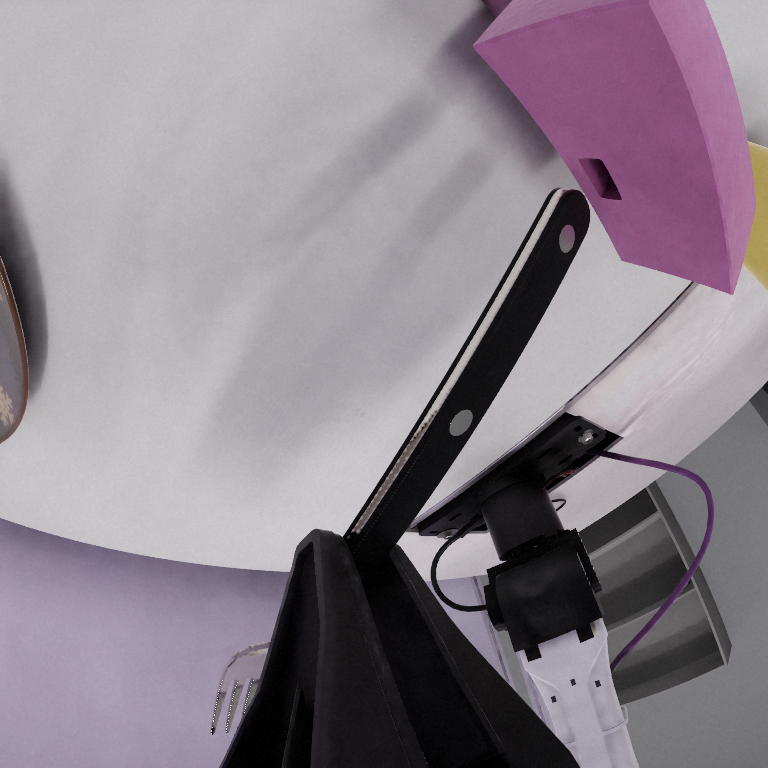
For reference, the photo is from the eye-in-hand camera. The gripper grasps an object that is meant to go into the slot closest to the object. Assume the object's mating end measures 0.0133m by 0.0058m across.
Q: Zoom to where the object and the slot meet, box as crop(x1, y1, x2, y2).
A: crop(370, 70, 650, 350)
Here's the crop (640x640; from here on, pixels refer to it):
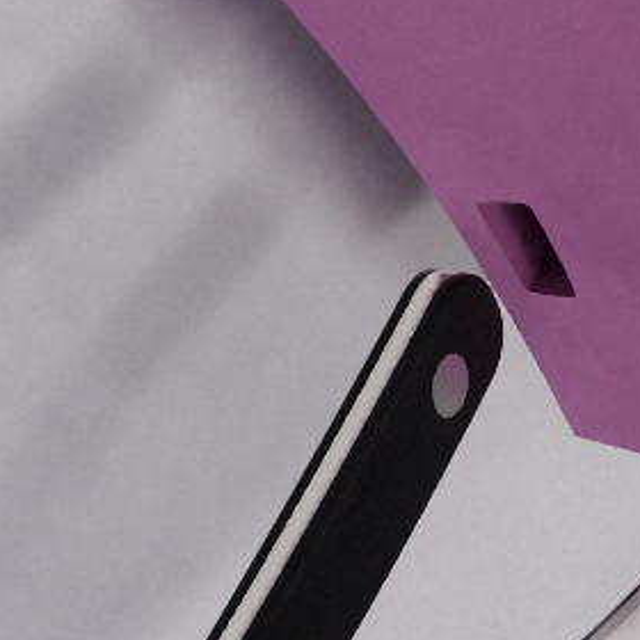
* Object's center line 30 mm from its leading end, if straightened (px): (345, 528)
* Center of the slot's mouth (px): (528, 250)
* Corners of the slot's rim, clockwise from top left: (472, 201), (529, 202), (579, 299), (526, 292)
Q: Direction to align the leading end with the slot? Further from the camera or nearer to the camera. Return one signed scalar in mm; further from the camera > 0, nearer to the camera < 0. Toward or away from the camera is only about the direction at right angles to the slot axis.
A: 3.4
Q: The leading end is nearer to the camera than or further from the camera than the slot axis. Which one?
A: Nearer
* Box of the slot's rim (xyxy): [472, 201, 579, 299]
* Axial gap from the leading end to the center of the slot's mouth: 10.1 mm
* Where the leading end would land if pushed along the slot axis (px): (508, 219)
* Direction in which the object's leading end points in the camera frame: [0.51, -0.85, -0.14]
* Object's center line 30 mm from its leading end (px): (345, 528)
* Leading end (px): (475, 286)
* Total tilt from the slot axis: 0°
